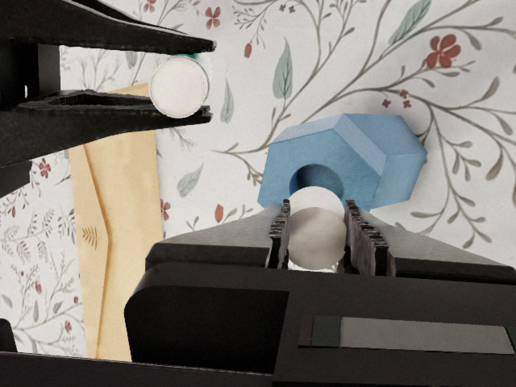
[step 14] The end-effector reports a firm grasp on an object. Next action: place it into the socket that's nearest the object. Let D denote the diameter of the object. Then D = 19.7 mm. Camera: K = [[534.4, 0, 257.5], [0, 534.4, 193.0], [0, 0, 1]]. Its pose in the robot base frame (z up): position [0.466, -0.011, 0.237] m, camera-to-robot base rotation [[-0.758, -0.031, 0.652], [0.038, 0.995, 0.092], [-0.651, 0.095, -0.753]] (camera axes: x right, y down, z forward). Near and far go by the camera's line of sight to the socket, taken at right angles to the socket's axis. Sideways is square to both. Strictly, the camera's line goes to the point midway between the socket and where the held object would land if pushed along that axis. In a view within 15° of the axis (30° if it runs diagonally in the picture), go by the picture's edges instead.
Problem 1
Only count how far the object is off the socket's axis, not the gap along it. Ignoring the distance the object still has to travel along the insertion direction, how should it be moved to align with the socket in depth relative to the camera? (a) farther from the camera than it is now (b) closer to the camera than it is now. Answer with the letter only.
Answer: a
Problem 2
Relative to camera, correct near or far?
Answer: Far
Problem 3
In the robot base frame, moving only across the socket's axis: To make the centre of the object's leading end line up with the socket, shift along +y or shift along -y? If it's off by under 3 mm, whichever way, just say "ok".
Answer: ok
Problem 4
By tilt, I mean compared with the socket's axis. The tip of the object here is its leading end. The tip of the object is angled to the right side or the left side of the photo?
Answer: It is angled to the left side.
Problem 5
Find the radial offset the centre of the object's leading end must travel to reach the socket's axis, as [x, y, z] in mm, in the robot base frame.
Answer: [4.7, 1.4, 1.6]
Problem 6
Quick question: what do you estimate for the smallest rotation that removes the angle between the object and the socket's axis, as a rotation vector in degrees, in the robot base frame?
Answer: [-1, 12, -4]
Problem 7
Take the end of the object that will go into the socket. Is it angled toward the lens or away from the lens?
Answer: Away from the lens
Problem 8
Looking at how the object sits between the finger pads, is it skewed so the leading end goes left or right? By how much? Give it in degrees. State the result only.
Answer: 0 deg
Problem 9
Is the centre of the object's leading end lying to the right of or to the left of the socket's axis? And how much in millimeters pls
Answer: right, 3.5 mm
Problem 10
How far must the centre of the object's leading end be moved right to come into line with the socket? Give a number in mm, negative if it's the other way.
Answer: -3.5
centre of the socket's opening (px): (315, 190)
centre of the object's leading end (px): (313, 215)
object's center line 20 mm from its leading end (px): (314, 238)
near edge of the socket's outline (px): (328, 167)
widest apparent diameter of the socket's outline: 55 px
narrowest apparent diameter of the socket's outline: 50 px
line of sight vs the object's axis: 20 deg
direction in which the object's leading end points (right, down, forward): [0.09, -0.30, 0.95]
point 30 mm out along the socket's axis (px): (298, 221)
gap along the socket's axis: 28.3 mm
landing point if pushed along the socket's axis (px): (328, 186)
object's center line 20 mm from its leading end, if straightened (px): (300, 242)
